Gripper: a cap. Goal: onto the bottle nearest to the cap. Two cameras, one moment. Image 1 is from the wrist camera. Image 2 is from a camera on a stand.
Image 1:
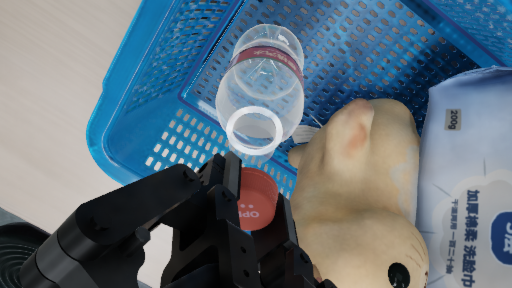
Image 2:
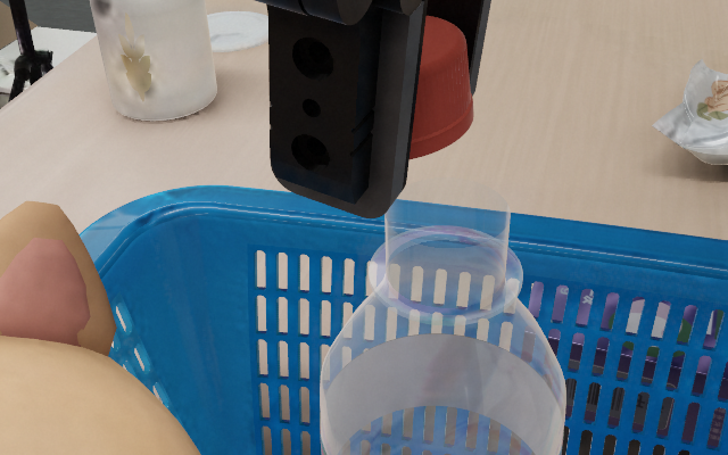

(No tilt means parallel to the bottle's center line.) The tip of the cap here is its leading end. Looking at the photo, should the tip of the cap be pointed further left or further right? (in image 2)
It should be pointed further left.
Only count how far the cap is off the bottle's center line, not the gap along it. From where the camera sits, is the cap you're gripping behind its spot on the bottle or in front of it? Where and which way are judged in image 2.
In front
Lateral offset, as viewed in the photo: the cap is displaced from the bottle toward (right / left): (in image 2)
Left
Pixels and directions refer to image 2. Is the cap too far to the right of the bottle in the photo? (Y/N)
N
